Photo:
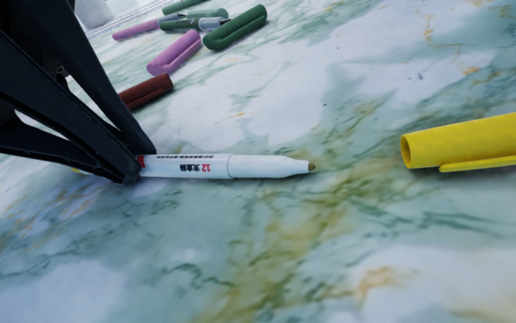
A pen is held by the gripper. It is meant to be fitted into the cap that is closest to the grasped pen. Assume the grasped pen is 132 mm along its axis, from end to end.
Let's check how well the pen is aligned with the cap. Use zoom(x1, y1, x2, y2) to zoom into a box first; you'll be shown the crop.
zoom(220, 40, 450, 270)
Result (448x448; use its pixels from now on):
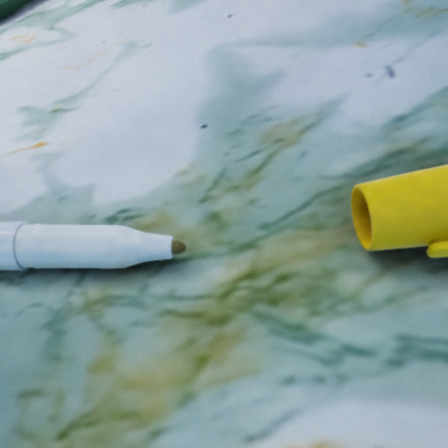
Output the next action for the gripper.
Tilt the pen's rear end 9° toward the bottom of the picture and 8° nearer to the camera, pivoting on its leading end. Move the pen 3.1 mm nearer to the camera. Then push it straight in.
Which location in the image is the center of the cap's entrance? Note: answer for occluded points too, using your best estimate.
[361, 217]
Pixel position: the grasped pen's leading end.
[186, 247]
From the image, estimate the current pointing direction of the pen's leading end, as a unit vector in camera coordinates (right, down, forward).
[0.91, 0.00, -0.41]
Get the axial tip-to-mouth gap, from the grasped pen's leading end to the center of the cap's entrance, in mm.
27.4 mm
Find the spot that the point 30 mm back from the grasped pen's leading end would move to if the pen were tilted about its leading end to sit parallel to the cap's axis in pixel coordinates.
[29, 271]
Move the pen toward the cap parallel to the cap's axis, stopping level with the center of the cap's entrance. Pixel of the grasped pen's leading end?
[356, 220]
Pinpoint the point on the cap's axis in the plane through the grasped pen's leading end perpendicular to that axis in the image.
[184, 245]
